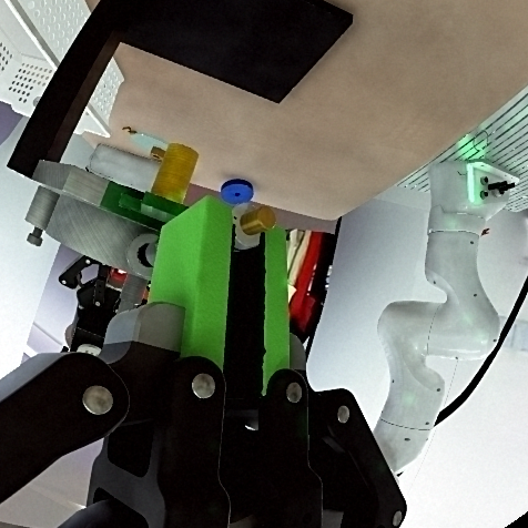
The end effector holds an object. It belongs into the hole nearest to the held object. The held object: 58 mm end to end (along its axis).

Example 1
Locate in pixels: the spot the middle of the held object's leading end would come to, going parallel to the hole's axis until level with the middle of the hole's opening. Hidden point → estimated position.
x=154, y=254
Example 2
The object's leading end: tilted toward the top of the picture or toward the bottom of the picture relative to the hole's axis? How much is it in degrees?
Down, 9°
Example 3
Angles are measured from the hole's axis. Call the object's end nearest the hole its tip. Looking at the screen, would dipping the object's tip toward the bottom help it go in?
No
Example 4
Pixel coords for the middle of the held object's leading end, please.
x=157, y=254
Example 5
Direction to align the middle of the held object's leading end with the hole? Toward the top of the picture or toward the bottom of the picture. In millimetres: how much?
Down, 0.5 mm
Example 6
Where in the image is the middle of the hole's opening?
x=149, y=255
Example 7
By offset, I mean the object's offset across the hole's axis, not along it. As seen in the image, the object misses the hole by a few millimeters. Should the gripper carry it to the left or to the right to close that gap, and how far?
To the left, 2.1 mm
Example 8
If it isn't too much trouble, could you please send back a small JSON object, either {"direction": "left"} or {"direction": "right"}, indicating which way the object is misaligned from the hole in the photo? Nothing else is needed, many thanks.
{"direction": "right"}
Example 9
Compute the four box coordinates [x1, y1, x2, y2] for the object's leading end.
[145, 241, 169, 267]
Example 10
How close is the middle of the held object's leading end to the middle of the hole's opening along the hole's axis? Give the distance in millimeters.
Can't tell exactly when looking along the axis: about 13 to 30 mm. A side view would settle it.
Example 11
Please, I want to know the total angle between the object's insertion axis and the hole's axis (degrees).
26°
